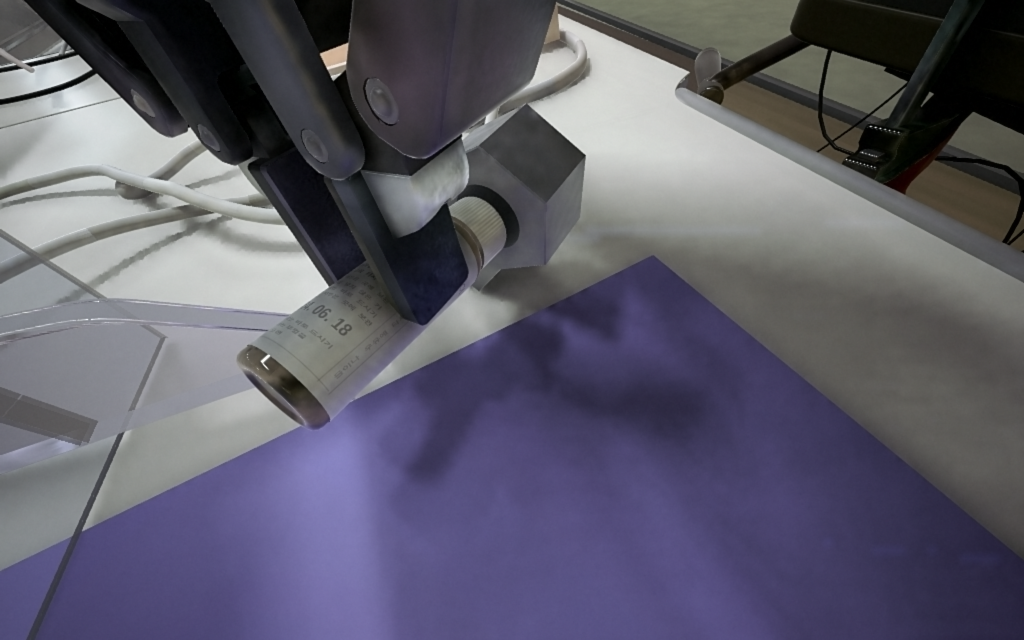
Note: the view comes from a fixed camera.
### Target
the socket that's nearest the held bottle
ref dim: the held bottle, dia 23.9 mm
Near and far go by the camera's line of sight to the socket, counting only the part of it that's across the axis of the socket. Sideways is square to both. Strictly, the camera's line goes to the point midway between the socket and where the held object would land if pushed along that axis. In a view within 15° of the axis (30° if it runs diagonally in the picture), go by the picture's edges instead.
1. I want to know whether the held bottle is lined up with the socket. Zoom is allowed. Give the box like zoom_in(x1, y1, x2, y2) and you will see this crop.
zoom_in(250, 110, 630, 490)
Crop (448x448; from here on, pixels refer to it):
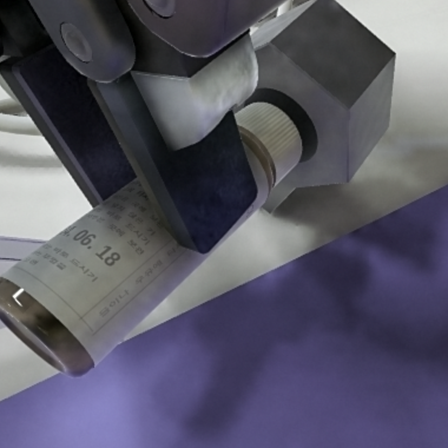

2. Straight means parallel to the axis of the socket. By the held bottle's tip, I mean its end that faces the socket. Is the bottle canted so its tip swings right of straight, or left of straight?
Right

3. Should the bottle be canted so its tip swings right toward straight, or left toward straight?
Left

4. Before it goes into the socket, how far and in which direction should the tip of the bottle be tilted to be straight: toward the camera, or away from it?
5° toward the camera

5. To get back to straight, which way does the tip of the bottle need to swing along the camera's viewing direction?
Toward the camera
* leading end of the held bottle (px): (272, 136)
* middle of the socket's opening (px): (280, 127)
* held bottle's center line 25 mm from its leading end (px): (214, 183)
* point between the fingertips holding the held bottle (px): (178, 205)
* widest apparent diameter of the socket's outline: 89 px
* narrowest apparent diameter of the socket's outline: 55 px
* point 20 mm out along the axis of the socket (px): (239, 171)
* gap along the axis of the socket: 4 mm
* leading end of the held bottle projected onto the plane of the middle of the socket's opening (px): (279, 128)
